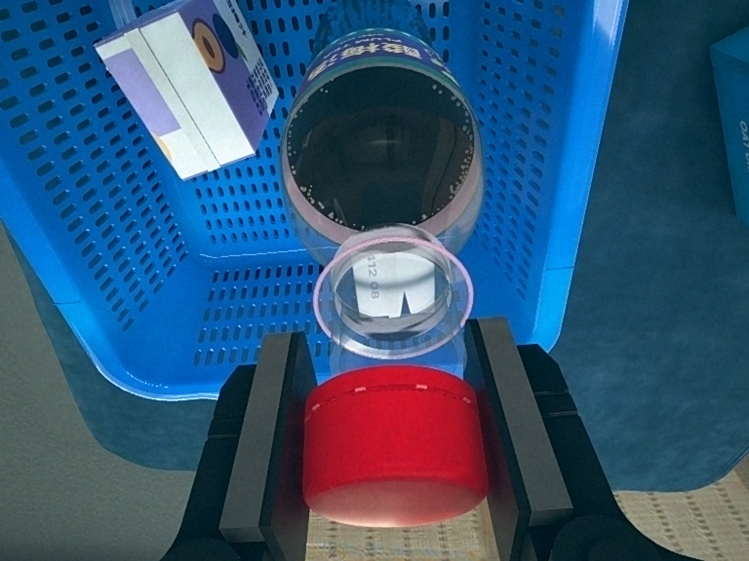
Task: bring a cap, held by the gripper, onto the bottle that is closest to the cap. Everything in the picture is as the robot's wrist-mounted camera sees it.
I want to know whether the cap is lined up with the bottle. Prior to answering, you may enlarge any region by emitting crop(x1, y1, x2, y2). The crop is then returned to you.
crop(220, 231, 550, 561)
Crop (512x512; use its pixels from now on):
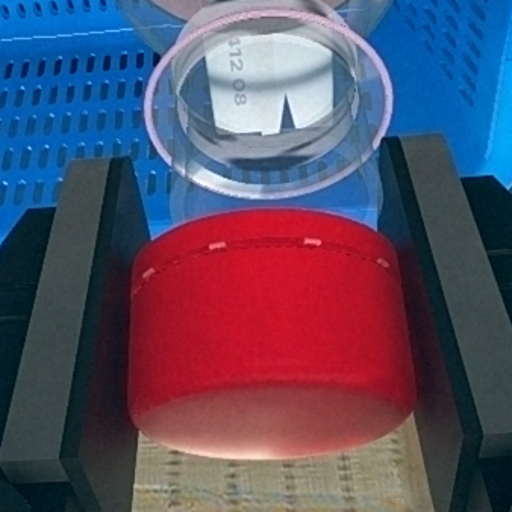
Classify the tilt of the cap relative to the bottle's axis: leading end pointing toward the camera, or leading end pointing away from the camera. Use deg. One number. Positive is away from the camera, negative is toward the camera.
-13
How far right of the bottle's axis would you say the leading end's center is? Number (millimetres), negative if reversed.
-2
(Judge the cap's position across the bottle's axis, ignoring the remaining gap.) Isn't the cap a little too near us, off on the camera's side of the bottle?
No
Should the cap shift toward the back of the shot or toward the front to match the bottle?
Toward the front
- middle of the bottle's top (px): [276, 207]
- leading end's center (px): [264, 272]
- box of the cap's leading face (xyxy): [133, 206, 396, 322]
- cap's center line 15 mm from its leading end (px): [271, 406]
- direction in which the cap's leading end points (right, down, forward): [-0.03, -0.78, 0.63]
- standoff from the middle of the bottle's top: 5 mm
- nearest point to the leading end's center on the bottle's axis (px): [279, 239]
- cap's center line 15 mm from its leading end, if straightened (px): [272, 393]
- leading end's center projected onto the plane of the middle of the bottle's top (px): [262, 240]
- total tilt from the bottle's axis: 13°
